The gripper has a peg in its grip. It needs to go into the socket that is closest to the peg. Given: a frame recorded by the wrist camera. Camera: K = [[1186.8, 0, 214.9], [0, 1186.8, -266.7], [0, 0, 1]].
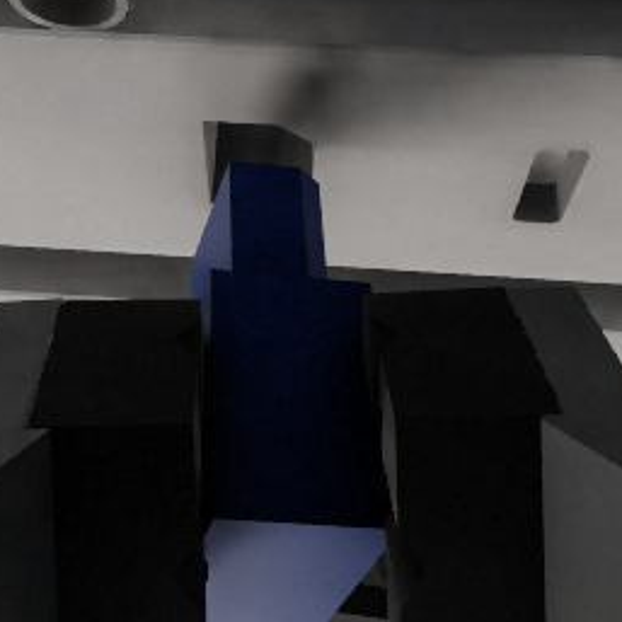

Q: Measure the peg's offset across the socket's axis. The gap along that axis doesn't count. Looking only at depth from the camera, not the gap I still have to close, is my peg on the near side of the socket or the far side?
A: It's on the near side.
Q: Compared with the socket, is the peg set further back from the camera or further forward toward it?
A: Further forward
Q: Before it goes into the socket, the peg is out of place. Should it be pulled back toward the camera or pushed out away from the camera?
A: Pushed out
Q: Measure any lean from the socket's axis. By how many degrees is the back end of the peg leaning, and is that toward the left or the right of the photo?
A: 5°, toward the right.
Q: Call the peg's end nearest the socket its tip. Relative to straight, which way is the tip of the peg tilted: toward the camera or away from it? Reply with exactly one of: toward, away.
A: away
